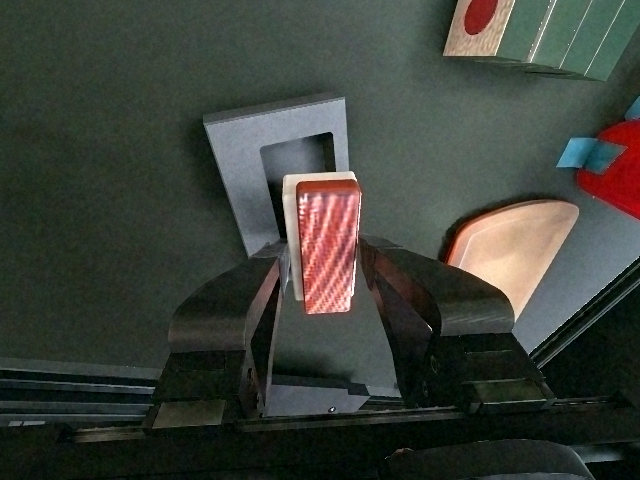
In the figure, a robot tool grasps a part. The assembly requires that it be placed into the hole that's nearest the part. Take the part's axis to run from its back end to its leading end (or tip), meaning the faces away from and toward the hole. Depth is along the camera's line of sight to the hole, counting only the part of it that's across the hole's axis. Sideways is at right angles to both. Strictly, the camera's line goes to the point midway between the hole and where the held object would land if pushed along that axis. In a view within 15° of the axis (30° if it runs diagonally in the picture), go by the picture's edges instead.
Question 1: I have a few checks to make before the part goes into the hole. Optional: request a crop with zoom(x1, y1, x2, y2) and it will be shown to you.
zoom(150, 50, 470, 370)
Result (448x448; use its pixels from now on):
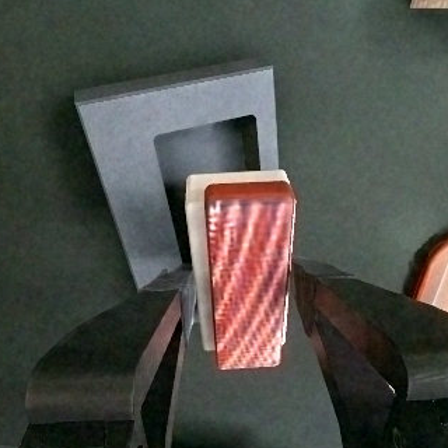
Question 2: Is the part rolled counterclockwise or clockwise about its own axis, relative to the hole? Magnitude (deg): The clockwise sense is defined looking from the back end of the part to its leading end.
clockwise, 4°
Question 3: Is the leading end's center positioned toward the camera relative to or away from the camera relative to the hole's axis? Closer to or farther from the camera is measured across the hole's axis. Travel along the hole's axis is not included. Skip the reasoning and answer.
away
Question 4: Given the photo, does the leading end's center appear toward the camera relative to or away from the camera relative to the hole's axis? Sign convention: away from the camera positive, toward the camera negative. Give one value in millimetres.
12
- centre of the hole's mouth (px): (220, 218)
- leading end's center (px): (238, 251)
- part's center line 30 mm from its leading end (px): (245, 305)
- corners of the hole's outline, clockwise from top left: (152, 135), (255, 113), (269, 277), (191, 301)
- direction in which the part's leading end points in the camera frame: [-0.07, -0.63, 0.77]
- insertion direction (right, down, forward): [-0.33, -0.52, 0.79]
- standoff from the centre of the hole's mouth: 8 mm
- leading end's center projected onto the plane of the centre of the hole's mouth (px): (231, 241)
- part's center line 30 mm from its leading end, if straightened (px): (268, 295)
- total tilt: 16°
